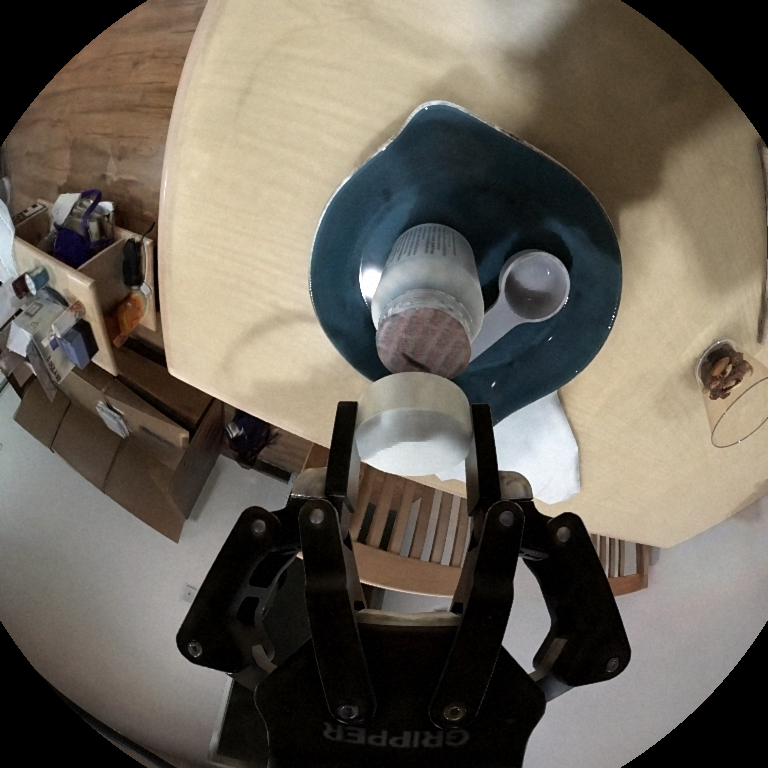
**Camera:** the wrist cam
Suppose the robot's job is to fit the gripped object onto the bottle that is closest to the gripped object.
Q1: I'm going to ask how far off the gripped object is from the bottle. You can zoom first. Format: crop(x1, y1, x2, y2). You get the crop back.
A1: crop(320, 270, 540, 490)
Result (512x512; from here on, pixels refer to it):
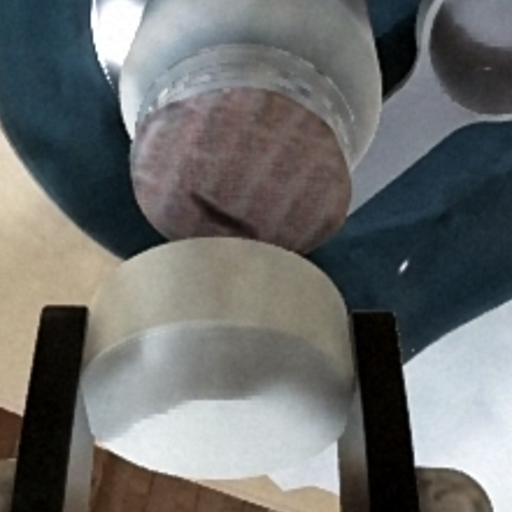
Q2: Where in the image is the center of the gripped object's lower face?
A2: (217, 331)
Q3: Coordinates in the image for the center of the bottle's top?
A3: (241, 184)
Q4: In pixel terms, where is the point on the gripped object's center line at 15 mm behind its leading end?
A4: (216, 405)
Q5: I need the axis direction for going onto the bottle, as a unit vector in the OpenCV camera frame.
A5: [0.17, -0.70, 0.69]
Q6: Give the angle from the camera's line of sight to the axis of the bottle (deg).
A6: 39°
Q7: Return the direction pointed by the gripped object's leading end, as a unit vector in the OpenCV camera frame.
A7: [0.07, -0.70, 0.71]
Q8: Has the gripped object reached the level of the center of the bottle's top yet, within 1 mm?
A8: no
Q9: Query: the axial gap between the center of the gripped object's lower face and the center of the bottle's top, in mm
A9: 13.8 mm
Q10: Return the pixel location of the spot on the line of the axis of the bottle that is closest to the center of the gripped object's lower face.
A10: (235, 241)
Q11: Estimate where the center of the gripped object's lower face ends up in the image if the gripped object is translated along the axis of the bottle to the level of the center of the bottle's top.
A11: (225, 274)
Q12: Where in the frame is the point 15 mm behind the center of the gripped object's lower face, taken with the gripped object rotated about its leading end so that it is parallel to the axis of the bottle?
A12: (207, 404)
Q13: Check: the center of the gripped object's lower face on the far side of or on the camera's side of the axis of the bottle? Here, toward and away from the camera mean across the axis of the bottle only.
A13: far side
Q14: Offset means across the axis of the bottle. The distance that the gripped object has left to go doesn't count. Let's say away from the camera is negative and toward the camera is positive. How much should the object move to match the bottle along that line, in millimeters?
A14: +21.2 mm
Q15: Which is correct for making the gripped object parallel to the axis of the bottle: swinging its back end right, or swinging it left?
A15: left
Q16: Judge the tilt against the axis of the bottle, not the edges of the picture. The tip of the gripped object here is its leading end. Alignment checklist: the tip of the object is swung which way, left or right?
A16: left
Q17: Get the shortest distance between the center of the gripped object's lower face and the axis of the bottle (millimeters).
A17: 21.2 mm
